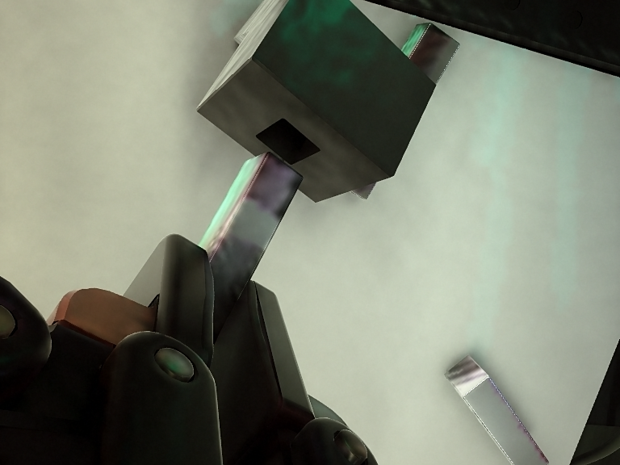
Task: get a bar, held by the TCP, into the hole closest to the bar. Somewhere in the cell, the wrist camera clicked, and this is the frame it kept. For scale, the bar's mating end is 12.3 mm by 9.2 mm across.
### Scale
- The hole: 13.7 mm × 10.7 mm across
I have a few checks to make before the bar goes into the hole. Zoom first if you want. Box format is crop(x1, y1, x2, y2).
crop(120, 0, 430, 310)
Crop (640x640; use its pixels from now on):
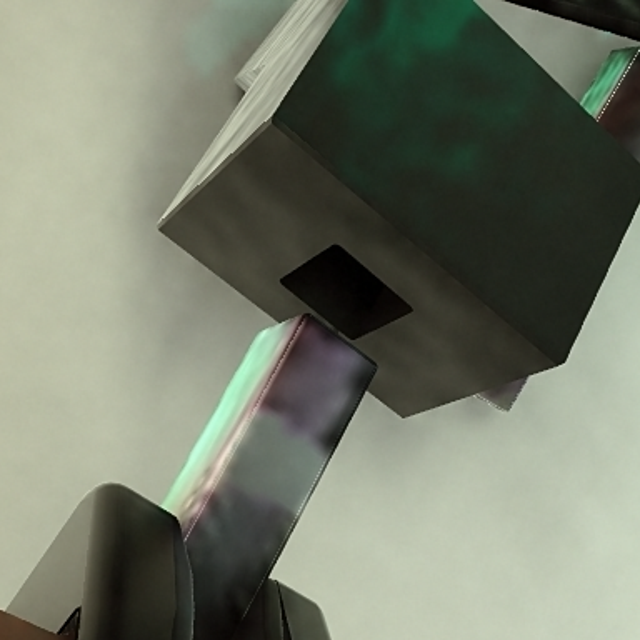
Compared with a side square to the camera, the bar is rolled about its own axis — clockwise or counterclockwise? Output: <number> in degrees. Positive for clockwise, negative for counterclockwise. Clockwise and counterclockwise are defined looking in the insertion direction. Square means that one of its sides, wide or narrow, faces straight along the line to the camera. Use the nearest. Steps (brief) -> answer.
Across its leading end, its midline runs from (281, 320) to (354, 372)
Square to the camera, that would run from (277, 323) to (359, 369)
So it's rolled about 17° clockwise
Final answer: +17
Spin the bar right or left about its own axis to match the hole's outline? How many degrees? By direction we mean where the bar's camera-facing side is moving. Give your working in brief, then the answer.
Across its leading end, its midline runs from (281, 320) to (354, 372)
Matched to the hole, that would run from (281, 320) to (355, 372)
So it's rolled about 1° right
Final answer: 1° left
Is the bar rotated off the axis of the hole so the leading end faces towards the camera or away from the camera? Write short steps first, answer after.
If it were straight, the bar would be seen about 64° from end-on
It's seen about 70° from end-on
Its rear end leans 70 - 64 = 6° away from the camera, so its leading end points towards the camera
Final answer: towards
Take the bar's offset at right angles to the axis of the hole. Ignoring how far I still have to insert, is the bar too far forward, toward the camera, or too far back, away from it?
It's too far forward.
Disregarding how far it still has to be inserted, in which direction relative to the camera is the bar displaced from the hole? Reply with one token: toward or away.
toward
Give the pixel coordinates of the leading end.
(318, 346)
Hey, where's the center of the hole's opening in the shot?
(344, 295)
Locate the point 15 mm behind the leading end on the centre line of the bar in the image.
(246, 477)
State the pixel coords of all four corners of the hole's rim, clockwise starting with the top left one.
(276, 281), (335, 242), (417, 309), (352, 341)
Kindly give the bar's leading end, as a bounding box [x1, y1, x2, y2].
[257, 308, 383, 379]
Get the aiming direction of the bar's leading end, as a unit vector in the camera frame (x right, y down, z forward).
[0.43, -0.86, 0.28]
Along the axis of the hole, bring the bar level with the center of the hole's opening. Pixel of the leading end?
(357, 280)
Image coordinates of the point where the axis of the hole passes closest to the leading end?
(307, 360)
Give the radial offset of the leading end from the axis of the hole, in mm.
3.9
